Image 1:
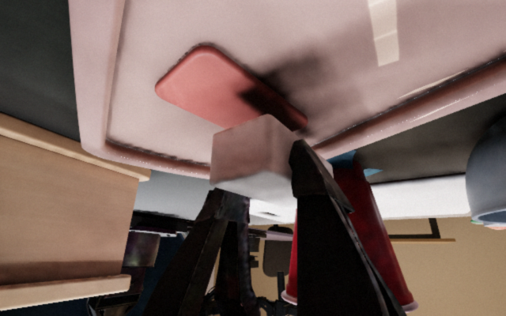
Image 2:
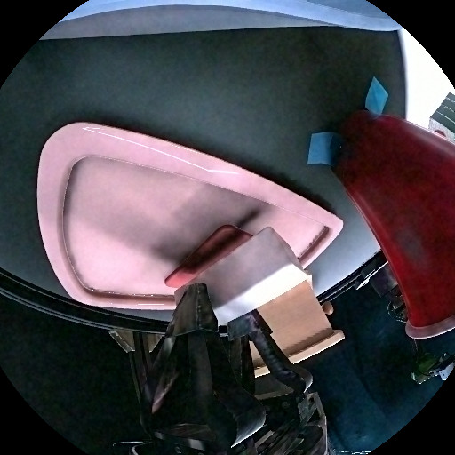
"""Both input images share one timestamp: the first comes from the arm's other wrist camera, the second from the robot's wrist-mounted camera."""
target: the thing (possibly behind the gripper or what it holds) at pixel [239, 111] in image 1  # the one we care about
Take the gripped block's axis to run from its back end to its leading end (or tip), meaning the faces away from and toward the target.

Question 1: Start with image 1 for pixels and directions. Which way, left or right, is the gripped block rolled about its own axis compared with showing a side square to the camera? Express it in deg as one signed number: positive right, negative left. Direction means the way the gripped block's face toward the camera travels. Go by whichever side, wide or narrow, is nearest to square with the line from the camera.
-29
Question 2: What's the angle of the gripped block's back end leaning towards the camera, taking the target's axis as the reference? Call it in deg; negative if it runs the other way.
1
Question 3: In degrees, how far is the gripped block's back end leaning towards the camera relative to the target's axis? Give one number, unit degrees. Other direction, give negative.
1
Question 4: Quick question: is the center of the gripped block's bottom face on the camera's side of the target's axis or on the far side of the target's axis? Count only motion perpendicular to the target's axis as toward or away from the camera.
Far side
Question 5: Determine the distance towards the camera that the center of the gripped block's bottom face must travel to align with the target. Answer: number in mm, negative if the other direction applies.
9.8
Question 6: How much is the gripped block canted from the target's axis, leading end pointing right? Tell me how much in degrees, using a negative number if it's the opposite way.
-1
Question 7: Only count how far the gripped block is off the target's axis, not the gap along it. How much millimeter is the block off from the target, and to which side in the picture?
22.1 mm to the right
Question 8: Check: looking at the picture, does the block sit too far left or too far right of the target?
Too far right
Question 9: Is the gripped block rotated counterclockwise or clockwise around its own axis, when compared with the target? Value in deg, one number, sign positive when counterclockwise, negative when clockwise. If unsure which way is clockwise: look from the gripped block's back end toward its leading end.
-7
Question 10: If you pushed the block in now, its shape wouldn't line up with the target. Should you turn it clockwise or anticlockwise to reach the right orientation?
Turn it anticlockwise.
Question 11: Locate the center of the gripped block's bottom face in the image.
(280, 149)
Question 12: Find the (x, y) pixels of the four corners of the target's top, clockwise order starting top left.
(147, 94), (202, 44), (313, 125), (257, 145)
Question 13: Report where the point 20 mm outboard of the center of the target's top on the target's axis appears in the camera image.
(237, 146)
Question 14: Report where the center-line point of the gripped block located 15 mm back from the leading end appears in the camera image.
(282, 176)
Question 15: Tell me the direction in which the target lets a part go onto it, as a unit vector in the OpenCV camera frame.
[0.02, -0.93, 0.36]
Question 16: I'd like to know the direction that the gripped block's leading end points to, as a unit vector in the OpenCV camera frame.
[0.00, -0.93, 0.37]
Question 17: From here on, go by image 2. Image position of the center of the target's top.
(211, 267)
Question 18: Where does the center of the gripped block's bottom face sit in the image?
(229, 268)
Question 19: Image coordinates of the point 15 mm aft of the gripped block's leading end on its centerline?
(237, 290)
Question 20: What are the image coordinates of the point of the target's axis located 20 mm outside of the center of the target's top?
(218, 291)
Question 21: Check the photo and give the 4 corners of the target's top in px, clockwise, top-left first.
(161, 286), (227, 224), (266, 244), (202, 292)
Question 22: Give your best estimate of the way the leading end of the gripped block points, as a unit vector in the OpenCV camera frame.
[-0.28, -0.70, 0.66]
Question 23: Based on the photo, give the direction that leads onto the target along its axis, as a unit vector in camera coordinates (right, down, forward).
[-0.30, -0.71, 0.64]
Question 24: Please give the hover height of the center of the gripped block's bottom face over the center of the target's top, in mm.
17.1
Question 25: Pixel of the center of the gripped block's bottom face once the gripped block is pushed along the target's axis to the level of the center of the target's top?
(221, 246)
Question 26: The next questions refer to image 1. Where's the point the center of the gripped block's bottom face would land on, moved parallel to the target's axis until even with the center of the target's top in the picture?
(280, 121)
